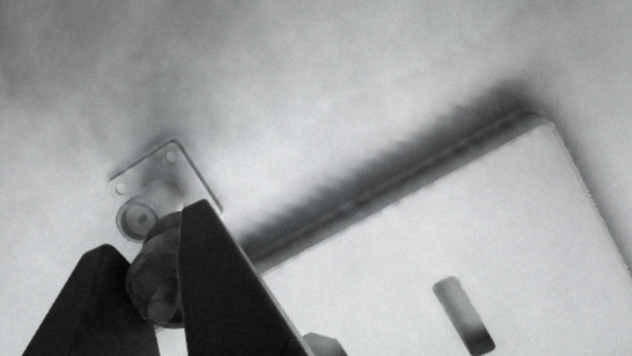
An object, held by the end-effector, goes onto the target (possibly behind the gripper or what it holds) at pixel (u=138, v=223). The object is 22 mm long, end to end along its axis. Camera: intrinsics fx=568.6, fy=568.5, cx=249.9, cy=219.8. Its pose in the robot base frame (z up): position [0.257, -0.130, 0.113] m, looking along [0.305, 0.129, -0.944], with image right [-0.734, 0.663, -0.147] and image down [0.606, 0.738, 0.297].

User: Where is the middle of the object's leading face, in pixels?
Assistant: (188, 250)
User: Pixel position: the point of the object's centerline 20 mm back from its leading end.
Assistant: (163, 304)
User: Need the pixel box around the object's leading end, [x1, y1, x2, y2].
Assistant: [145, 210, 230, 289]
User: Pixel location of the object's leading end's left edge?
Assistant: (145, 249)
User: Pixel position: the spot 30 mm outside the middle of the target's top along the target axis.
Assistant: (56, 297)
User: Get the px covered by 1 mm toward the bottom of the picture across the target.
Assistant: 5.6
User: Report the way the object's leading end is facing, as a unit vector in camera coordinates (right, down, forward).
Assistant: [0.07, -0.31, 0.95]
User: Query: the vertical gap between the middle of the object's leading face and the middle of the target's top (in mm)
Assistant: 1 mm
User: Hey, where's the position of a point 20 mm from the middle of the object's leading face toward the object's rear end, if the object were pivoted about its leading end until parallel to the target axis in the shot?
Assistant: (151, 301)
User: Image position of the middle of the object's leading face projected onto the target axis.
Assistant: (135, 225)
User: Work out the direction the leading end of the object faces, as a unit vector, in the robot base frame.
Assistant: [0.05, -0.07, -1.00]
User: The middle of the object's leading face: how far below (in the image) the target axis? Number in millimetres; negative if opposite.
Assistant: 4
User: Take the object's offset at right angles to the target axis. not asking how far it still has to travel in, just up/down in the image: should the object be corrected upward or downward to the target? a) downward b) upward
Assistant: b
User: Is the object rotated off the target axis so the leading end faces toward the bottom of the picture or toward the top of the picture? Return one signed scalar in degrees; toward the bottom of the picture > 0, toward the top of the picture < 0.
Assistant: -1
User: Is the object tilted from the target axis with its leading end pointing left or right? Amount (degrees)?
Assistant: Left, 5°
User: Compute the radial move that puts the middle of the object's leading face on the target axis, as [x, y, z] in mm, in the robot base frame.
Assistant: [4.1, -9.1, 0.0]
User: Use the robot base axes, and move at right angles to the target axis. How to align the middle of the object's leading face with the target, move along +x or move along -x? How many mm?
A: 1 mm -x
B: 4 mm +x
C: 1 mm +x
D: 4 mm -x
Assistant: B
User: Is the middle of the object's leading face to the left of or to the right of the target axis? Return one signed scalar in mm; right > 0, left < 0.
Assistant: 9
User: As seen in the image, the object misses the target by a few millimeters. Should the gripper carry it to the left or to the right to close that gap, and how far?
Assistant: To the left, 9 mm
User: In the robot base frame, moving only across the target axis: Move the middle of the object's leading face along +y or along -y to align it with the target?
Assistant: -y
